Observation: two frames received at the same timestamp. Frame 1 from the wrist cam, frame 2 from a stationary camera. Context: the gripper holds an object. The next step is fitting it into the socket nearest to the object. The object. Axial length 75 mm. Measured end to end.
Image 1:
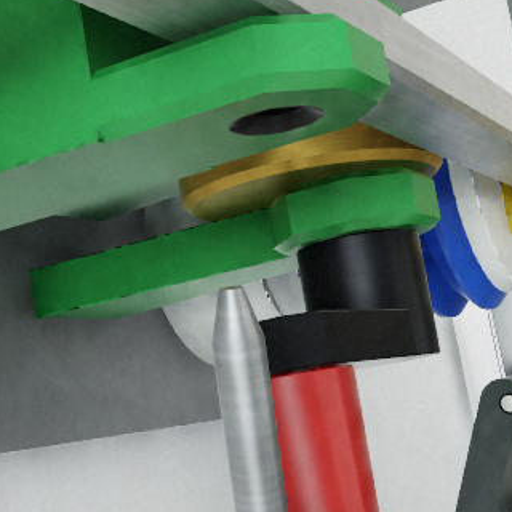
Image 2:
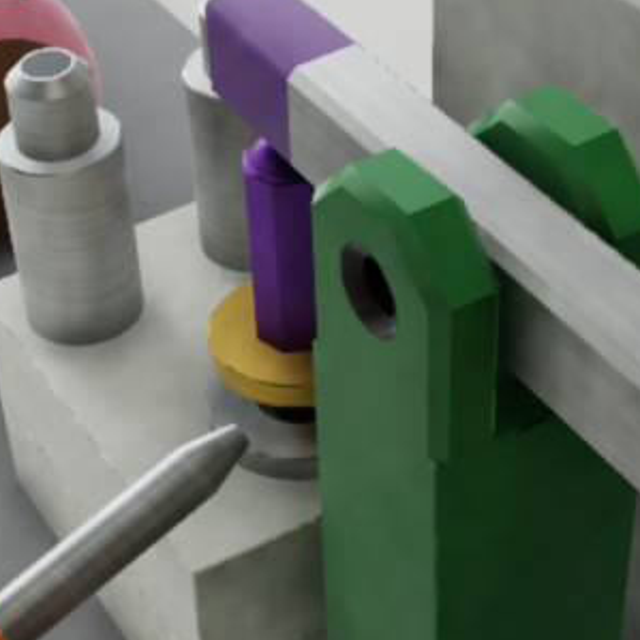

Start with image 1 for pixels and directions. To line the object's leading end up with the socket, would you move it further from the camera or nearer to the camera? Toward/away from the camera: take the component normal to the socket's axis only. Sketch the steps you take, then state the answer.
Image 1: leading end at (231, 287), socket at (276, 120)
Image 2: leading end at (239, 435), socket at (368, 290)
Let g be the gap along the axis, d the offset away from image 1's camera, and s the offset to the right in image 1
s ≈ -7.9 mm
In image 1 it looks 17.5 mm out along the axis: 0.96 g + 0.27 d + 0.01 s = 17.5
In image 2 it looks 8.5 mm across the axis (down is positive): 0.95 d - 0.31 s = 8.5
Solving: g = 16.5 mm, d = 6.4 mm
Final answer: Nearer
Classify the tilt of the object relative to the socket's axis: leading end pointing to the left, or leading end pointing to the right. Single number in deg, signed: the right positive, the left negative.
2
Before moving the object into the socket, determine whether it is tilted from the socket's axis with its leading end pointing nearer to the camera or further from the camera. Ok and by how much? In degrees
15 degrees nearer
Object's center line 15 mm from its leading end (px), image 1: (248, 418)
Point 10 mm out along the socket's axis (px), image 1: (291, 209)
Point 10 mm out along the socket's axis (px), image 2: (280, 327)
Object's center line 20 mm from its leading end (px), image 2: (91, 556)
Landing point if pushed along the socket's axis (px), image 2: (380, 375)
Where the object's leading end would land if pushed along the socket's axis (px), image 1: (208, 146)
